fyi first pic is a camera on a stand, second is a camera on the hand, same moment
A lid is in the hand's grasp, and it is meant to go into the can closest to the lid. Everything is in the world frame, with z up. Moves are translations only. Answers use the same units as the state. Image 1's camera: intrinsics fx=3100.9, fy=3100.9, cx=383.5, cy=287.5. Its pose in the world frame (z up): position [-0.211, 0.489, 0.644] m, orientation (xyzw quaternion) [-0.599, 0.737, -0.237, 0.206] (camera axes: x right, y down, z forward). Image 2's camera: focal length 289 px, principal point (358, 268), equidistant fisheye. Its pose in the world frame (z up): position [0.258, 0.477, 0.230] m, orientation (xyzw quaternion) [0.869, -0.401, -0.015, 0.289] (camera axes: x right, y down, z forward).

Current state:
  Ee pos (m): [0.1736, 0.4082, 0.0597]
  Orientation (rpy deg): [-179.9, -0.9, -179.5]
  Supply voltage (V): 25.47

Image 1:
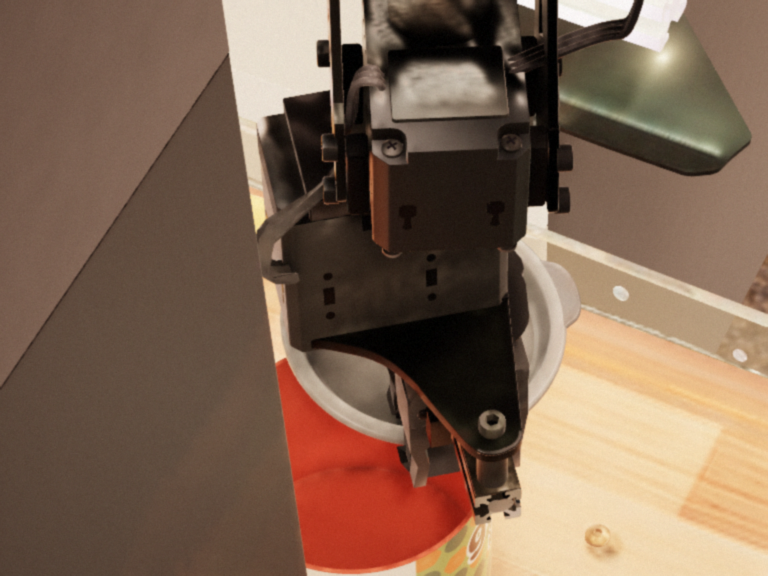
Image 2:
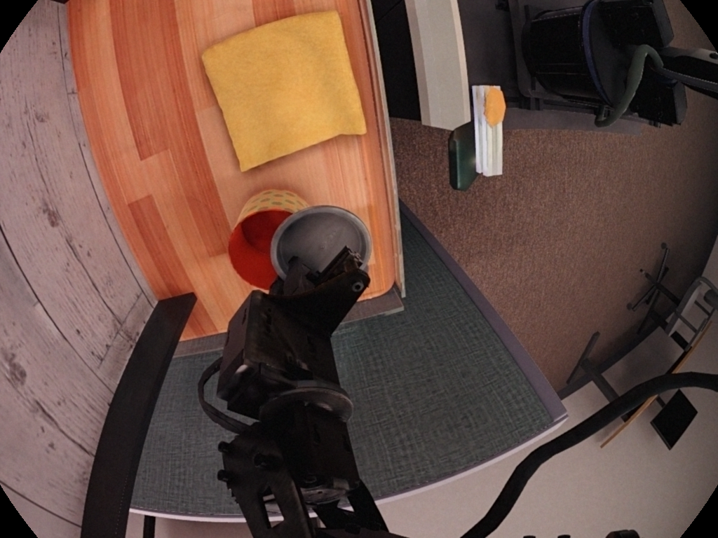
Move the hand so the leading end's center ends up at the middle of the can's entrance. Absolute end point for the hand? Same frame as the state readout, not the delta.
[0.1488, 0.4295, 0.0533]
